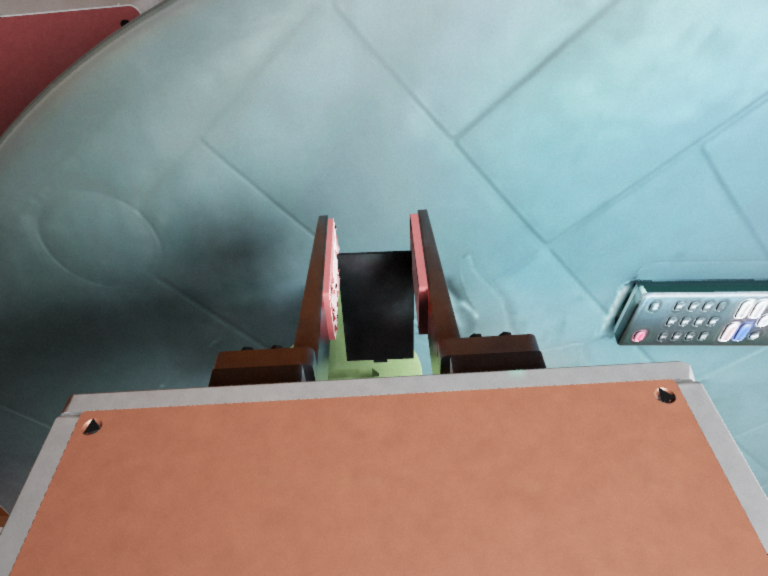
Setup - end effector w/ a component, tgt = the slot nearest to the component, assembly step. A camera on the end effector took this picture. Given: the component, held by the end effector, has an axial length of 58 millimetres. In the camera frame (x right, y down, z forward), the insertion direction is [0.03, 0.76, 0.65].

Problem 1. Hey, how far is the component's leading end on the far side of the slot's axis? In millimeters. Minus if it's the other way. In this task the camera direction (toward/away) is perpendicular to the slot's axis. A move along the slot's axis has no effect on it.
-20.9
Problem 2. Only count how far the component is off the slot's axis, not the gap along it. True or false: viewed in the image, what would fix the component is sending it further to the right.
False
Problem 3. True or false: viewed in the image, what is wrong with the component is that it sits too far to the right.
True
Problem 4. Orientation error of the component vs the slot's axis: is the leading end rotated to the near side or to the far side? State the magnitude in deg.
3° to the near side
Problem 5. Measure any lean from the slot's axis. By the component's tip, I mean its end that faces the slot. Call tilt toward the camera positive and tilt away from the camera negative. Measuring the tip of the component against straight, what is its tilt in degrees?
+3°
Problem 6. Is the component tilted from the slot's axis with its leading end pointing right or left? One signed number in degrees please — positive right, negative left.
0
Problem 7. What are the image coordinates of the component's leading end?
[380, 361]
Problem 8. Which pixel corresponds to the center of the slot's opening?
[348, 373]
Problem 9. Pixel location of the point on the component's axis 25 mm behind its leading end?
[378, 317]
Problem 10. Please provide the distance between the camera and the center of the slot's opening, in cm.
28.7 cm
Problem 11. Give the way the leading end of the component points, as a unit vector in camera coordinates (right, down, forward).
[0.03, 0.79, 0.61]
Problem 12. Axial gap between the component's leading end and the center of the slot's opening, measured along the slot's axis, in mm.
29.7 mm
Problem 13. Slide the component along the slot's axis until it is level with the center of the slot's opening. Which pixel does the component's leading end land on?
[382, 404]
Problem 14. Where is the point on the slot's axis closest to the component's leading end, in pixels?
[343, 330]
